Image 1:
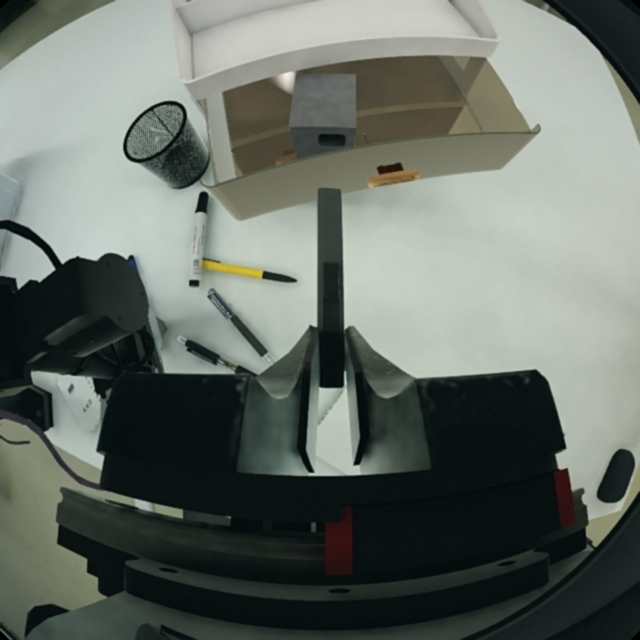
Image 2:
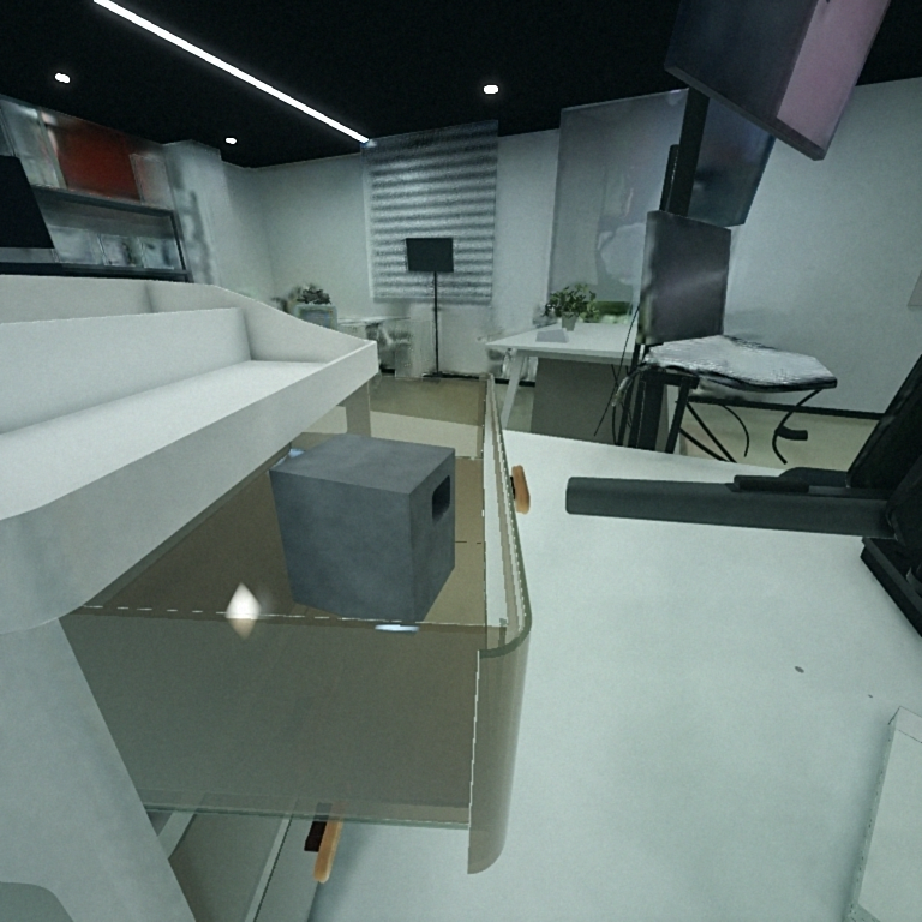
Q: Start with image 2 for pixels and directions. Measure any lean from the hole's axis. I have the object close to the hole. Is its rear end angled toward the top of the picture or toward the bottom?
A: Top
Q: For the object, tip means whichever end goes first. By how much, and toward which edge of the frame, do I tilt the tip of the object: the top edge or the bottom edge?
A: 6° toward the top edge
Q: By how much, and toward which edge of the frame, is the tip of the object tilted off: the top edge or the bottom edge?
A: 6° toward the bottom edge
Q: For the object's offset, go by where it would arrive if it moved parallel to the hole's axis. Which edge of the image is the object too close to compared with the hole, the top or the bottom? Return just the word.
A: top
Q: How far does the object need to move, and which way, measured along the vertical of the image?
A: 8.5 mm toward the bottom
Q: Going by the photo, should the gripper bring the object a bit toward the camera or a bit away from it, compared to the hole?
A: A bit away from the camera, 4.3 mm.
